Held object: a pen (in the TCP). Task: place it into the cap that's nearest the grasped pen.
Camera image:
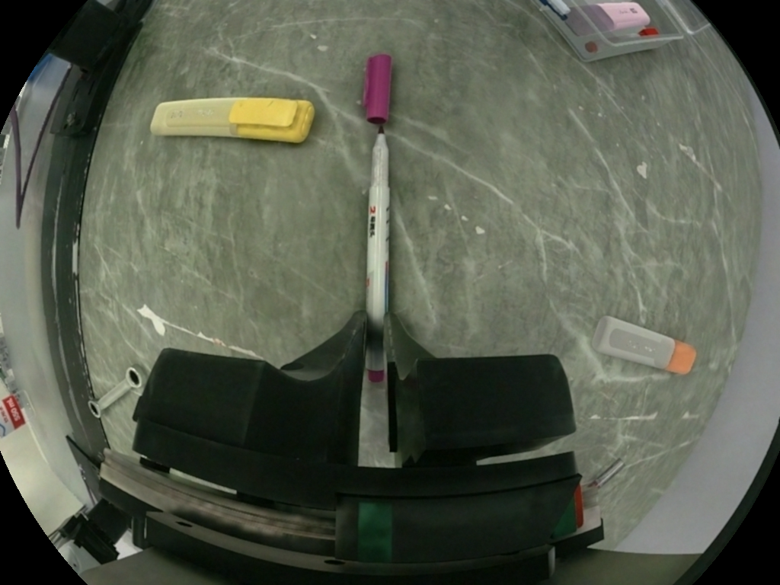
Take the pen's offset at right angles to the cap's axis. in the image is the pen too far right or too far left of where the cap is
too far right

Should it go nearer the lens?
Yes

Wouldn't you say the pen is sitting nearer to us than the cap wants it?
No

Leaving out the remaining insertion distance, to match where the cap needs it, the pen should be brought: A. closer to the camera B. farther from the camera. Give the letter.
A

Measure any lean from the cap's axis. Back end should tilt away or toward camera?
away
